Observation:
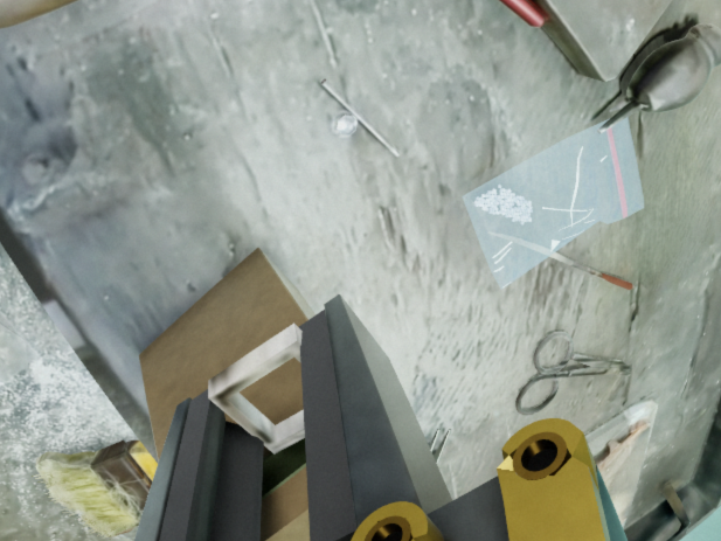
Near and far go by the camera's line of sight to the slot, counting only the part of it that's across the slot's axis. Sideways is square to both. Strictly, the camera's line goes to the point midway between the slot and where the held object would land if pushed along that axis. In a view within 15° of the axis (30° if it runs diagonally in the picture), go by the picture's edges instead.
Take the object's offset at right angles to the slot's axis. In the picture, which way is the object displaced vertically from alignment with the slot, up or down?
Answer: Up

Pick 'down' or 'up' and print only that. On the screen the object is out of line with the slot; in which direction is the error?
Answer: up

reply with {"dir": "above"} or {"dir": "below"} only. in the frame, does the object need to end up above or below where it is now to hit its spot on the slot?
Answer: {"dir": "below"}

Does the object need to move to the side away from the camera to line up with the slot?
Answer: Yes

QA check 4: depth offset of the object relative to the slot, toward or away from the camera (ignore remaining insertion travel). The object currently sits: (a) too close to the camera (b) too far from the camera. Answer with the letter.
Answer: a

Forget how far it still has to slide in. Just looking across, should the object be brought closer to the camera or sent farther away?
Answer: farther away

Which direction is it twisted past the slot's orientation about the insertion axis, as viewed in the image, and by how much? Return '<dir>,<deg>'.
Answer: clockwise,15

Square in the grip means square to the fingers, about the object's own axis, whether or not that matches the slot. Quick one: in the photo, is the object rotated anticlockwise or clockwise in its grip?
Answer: It's rotated clockwise in its grip.
